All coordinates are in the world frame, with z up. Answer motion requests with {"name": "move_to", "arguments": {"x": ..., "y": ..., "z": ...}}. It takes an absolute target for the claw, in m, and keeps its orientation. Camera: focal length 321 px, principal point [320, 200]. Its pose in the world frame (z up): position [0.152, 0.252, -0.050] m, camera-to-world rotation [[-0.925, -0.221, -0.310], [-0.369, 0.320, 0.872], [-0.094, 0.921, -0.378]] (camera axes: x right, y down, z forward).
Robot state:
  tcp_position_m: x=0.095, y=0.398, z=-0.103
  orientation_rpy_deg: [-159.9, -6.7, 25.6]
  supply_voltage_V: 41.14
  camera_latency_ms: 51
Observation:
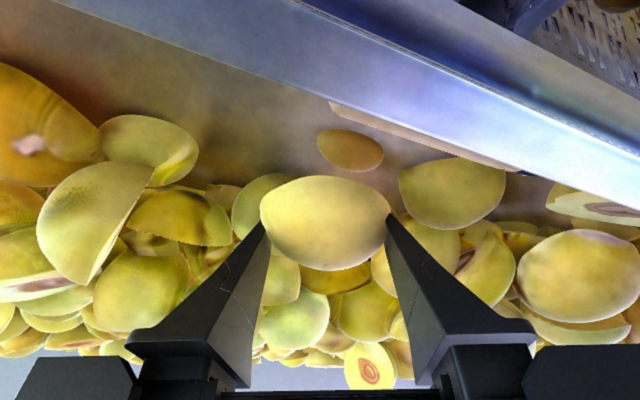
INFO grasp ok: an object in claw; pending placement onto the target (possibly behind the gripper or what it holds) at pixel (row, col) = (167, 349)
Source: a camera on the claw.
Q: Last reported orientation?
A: [-159.9, -6.7, 25.6]
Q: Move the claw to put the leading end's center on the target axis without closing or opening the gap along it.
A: {"name": "move_to", "arguments": {"x": 0.087, "y": 0.391, "z": -0.103}}
